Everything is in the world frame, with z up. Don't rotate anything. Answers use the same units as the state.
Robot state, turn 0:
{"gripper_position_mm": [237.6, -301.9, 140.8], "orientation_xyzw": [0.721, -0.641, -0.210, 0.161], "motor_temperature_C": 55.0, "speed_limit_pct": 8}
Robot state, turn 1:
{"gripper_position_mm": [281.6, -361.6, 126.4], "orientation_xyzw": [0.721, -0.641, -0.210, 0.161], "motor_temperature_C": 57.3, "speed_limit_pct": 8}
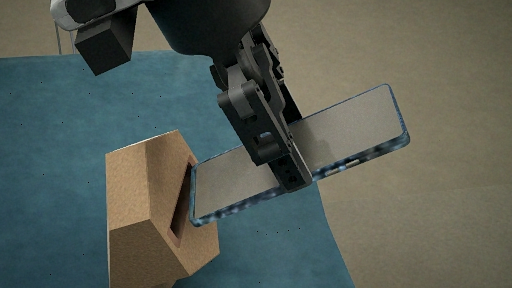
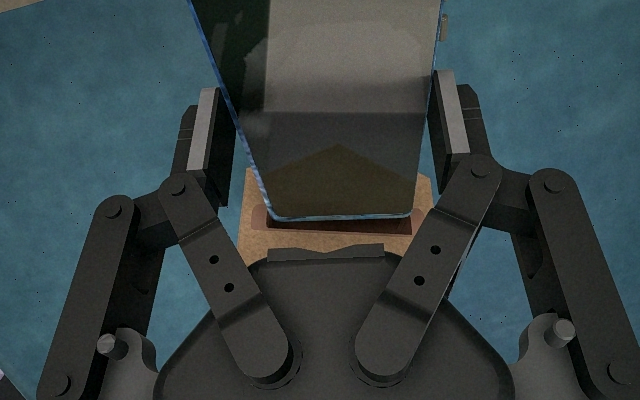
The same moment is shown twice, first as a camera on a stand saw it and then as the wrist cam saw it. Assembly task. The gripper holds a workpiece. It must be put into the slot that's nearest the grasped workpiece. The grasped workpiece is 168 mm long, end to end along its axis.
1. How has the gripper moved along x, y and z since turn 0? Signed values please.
[44.0, -59.7, -14.4]
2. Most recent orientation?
[0.721, -0.641, -0.210, 0.161]
